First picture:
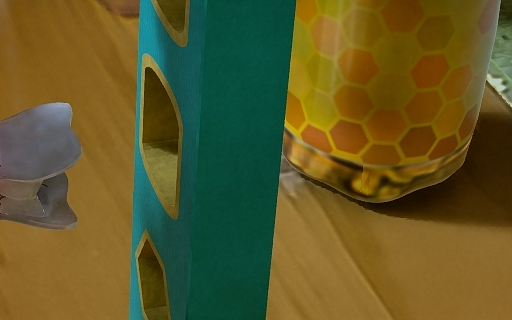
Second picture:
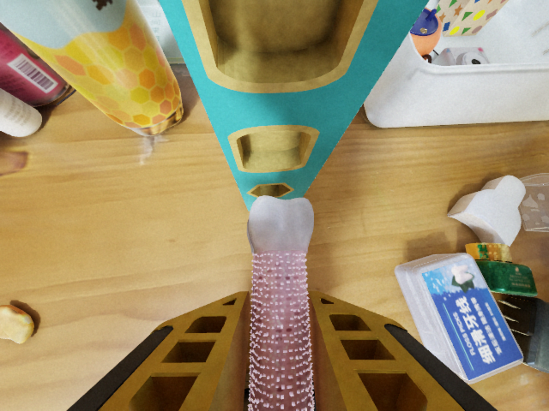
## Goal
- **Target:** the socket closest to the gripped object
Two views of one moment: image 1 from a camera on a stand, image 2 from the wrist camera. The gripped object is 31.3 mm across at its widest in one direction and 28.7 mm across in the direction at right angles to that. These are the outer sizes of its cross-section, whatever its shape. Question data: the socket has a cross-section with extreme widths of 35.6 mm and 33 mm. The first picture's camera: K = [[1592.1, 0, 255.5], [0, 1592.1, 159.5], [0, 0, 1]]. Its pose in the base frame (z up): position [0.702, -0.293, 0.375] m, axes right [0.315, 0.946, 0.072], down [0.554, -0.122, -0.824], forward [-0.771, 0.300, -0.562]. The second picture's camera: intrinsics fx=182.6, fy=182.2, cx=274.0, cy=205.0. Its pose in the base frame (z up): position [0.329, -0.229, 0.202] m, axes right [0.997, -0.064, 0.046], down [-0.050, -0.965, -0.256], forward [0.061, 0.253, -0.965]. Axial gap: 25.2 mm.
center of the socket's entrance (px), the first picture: (159, 136)
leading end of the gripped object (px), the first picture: (74, 165)
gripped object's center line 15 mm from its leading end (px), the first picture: (22, 169)
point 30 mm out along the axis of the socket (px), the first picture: (58, 149)
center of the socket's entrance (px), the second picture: (273, 153)
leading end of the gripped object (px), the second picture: (277, 205)
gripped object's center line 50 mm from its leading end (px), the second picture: (278, 318)
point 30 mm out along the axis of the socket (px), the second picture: (278, 211)
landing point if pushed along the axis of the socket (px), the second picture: (272, 159)
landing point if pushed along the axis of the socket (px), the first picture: (159, 153)

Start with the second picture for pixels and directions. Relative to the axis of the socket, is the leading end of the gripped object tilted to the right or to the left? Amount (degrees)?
right, 5°

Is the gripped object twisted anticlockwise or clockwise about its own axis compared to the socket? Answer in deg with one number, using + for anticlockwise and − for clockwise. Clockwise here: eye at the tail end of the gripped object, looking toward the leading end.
-8

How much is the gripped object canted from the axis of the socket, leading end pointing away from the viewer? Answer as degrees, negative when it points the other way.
1

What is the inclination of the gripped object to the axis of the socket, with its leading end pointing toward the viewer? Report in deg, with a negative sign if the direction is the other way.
-1

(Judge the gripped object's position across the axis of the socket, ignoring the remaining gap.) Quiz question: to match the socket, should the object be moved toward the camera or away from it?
Toward it

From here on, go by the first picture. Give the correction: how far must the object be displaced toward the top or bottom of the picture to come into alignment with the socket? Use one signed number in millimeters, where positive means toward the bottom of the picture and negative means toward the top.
-4.9 mm

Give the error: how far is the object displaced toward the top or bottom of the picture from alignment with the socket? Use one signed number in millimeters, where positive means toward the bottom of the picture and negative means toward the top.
+4.9 mm
